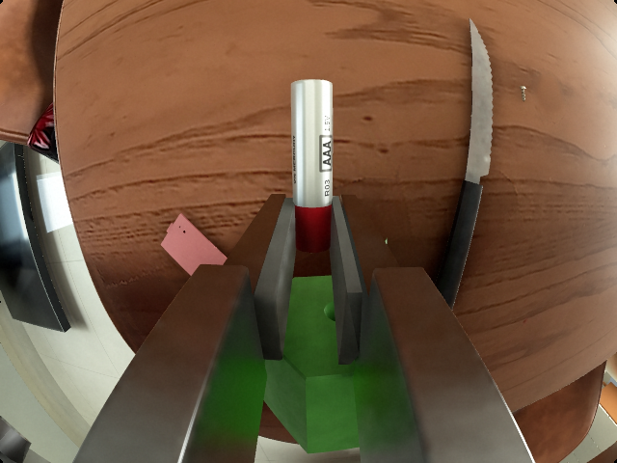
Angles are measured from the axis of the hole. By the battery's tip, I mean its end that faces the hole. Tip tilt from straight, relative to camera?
4.7° away from the camera.
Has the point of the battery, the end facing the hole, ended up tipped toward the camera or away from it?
Away from it
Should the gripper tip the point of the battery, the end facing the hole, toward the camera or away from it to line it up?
Toward the camera
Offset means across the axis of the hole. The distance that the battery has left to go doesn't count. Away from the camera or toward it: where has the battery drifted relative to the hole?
Away from it
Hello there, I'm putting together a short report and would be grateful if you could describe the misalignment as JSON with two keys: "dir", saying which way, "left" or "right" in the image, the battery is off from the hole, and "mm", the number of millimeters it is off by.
{"dir": "left", "mm": 10.2}
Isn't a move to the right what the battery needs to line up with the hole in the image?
Yes
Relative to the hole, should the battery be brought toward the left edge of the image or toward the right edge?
It should be brought toward the right edge.
